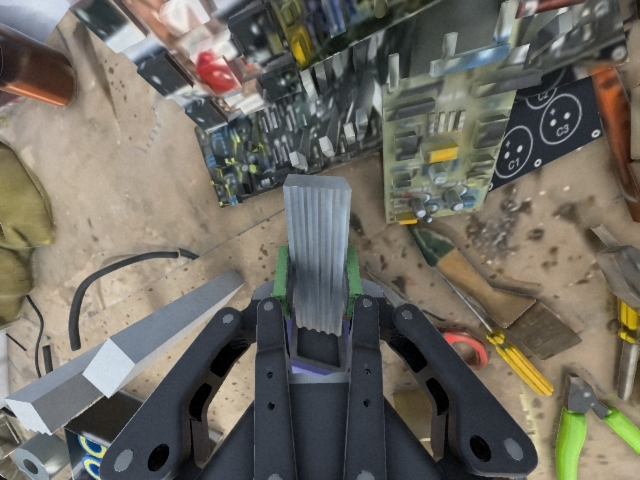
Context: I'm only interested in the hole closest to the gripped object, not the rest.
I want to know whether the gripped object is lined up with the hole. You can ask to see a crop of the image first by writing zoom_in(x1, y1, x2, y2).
zoom_in(150, 130, 490, 470)
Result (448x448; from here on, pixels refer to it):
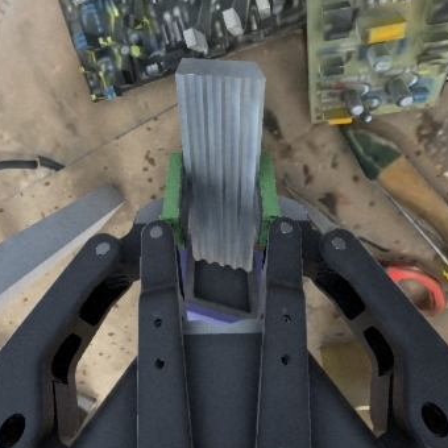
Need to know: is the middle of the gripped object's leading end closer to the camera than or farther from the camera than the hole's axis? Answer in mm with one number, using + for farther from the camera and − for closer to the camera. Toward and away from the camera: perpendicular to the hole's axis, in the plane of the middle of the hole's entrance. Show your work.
Leading end at (220, 245), hole at (220, 277)
Gap along the axis ≈ 8.1 mm
Pushed straight in, it lands at (220, 251)
Its miss has a component of 26.1 px farther from the camera
Scale that way ≈ 1.64 px/mm
Offset = 26.1 / 1.64 = 15.9 mm
So: +15.9
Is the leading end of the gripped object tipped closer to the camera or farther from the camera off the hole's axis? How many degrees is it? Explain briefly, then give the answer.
Leading end at (220, 245)
50 mm back along its center line: (219, 181)
If it were straight, that would be at (221, 200)
The difference has a component of 20.7 px farther from the camera
At about 1.62 px/mm, that's 20.7 / 1.62 = 12.8 mm
Its tail end leans asin(12.8 / 50) = 15° that way, so its leading end points closer to the camera
So: closer, 15°
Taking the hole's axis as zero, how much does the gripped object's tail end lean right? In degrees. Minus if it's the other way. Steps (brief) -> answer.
Leading end at (220, 245)
50 mm back along its center line: (219, 181)
If it were straight, that would be at (221, 200)
The difference has a component of 2.7 px left
At about 1.96 px/mm, that's 2.7 / 1.96 = 1.4 mm
Its tail end leans asin(1.4 / 50) = 2° that way, so its leading end points right
So: -2
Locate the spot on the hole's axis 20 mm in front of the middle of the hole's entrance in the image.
(221, 264)
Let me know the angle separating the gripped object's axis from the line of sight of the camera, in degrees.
39°
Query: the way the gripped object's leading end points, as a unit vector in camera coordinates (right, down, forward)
[0.01, 0.87, 0.50]
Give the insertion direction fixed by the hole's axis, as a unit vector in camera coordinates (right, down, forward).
[-0.02, 0.71, 0.71]
